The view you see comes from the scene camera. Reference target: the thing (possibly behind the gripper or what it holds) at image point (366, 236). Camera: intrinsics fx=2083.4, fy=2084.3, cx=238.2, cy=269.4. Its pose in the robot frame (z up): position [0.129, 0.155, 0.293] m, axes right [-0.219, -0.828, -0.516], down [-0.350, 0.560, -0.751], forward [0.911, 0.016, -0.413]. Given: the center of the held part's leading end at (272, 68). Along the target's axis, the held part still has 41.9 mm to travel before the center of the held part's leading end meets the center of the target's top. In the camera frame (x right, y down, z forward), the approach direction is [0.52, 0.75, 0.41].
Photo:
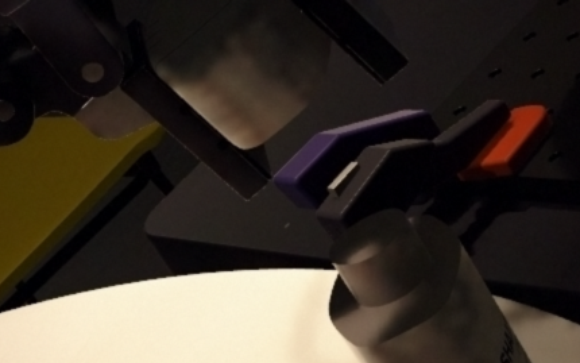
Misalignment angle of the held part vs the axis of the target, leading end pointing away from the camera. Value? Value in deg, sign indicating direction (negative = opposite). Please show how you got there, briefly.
If it were straight, the held part would be seen about 70° from end-on
It's seen about 65° from end-on
Its back end leans 70 - 65 = 5° towards the camera, so its leading end points away from the camera
So: 5

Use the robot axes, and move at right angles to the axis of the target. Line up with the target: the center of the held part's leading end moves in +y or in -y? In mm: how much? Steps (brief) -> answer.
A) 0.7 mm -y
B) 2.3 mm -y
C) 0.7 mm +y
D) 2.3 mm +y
Move right ≈ -2.3 mm, along [-0.05, -1.00, 0.00]
Move away from the camera ≈ -0.2 mm, along [1.00, -0.05, 0.00]
y: -2.3 × -1.0 + -0.2 × -0.05 = 2.3 mm
So: D

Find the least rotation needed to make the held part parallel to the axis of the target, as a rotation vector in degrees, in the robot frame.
[13, 5, 0]

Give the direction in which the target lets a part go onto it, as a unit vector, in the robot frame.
[0.00, 0.00, -1.00]

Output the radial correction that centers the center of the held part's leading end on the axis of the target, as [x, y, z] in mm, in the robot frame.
[-0.1, 2.3, 0.0]
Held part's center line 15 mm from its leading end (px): (221, 21)
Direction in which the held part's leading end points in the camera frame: [0.67, 0.57, 0.47]
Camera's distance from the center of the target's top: 43.0 cm
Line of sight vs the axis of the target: 64°
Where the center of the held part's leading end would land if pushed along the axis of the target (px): (376, 229)
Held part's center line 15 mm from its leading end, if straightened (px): (233, 8)
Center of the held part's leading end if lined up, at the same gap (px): (262, 75)
